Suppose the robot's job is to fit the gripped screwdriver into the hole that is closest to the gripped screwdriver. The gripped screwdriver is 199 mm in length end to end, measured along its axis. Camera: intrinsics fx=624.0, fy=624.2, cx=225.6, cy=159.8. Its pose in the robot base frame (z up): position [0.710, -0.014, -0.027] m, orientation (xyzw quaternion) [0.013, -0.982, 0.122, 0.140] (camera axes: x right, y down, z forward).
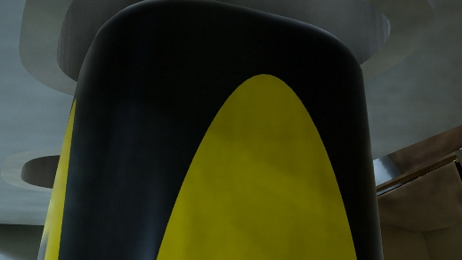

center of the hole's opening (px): [215, 54]
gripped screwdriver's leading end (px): [217, 47]
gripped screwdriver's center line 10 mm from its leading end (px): [210, 158]
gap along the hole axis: 0.2 mm
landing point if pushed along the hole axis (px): [217, 45]

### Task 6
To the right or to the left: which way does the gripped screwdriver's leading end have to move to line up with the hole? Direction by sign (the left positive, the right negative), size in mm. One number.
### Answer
0.1

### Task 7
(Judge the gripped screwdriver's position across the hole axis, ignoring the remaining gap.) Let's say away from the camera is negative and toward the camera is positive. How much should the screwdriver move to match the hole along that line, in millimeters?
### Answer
-2.0 mm

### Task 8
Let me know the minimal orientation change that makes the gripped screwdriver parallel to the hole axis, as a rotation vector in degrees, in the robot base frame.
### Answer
[-1, 0, 4]

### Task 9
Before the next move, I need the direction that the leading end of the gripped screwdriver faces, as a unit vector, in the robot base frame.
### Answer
[-0.07, -1.00, -0.02]

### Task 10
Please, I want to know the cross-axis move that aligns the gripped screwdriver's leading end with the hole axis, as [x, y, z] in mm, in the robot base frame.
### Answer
[-0.4, 0.0, -2.0]

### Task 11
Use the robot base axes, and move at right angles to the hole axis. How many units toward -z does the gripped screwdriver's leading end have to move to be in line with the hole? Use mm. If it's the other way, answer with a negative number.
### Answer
2.0

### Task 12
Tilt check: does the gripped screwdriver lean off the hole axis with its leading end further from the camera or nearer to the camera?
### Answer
further

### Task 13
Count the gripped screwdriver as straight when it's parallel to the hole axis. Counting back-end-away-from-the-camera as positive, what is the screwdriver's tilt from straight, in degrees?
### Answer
-2 degrees
